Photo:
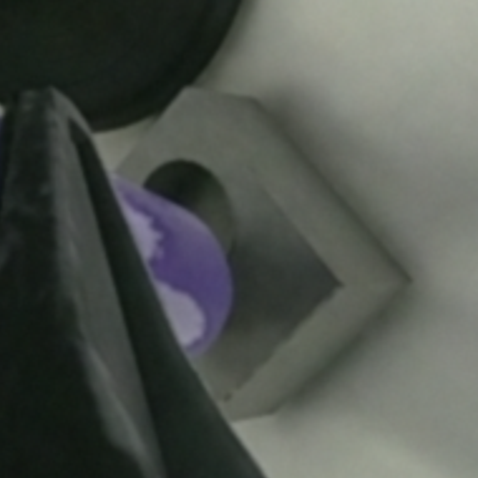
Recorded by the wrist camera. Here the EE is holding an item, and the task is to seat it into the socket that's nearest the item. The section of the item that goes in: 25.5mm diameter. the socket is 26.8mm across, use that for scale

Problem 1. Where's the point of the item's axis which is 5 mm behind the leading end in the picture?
(168, 284)
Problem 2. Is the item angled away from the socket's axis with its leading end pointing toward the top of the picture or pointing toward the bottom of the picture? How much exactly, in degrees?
down, 3.3°
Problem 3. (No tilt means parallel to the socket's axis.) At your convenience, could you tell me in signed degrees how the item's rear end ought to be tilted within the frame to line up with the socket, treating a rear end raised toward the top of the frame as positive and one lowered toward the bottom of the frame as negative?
-3.3°
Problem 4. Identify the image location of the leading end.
(173, 285)
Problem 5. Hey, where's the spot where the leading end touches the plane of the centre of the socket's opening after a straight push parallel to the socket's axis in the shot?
(205, 283)
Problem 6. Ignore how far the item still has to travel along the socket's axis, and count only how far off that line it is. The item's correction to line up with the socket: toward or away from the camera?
Away
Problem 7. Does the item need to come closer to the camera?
No.
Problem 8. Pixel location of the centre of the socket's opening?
(182, 219)
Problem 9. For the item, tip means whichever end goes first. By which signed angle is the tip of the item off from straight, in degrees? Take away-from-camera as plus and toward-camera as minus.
+23.3°
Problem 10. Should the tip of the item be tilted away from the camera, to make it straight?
No
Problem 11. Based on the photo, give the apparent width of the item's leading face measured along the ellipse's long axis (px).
128 px
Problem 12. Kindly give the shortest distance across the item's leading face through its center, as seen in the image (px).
116 px
